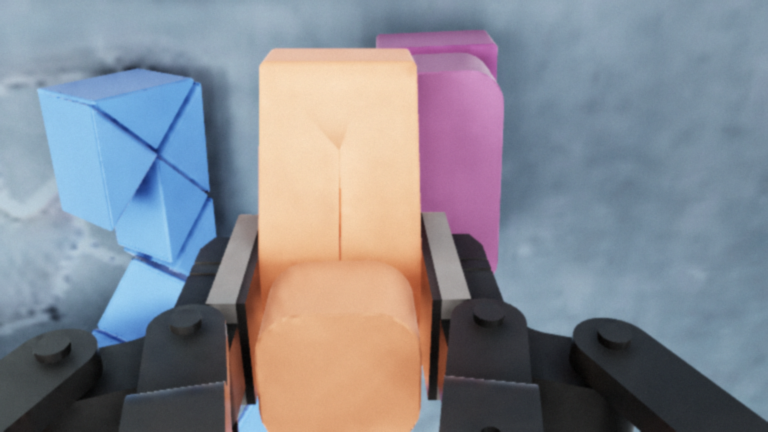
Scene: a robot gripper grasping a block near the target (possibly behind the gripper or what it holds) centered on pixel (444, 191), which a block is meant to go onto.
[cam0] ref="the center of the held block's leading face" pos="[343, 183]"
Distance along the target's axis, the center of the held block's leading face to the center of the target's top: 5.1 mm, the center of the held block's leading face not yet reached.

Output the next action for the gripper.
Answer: Swing the block's back end 3.7 degrees further from the camera, pivoting on its leading end. Twist it 2.4 degrees anticlockwise, as seen from its back end. Move the block 24.6 mm to the right and 6.2 mm further from the camera. Then guide it straight on.
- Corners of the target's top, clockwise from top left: [381, 74], [507, 68], [497, 291], [391, 295]
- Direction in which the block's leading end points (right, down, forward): [-0.04, -0.38, 0.92]
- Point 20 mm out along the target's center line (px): [453, 228]
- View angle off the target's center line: 24.8 degrees
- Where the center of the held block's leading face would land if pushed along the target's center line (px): [344, 175]
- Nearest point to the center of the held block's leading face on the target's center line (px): [446, 200]
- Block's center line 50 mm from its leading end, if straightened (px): [331, 299]
